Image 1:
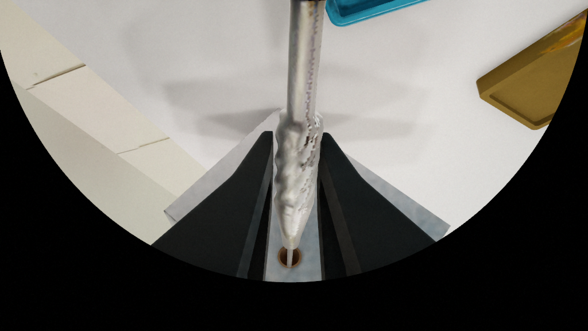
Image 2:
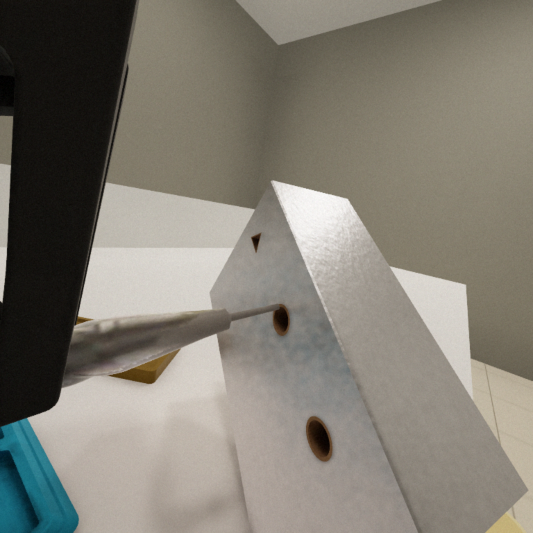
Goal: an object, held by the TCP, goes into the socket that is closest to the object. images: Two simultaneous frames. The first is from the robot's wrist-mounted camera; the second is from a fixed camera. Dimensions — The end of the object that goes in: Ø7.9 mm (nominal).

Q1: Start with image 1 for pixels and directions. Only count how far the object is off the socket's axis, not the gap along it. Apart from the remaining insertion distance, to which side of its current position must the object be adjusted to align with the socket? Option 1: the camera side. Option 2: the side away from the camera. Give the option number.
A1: 2
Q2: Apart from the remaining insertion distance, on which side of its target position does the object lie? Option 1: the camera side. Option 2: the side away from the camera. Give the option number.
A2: 1
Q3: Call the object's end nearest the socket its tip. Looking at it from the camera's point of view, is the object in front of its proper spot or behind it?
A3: front
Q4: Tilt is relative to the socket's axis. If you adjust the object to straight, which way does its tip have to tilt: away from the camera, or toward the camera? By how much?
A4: Away from the camera, 11 degrees
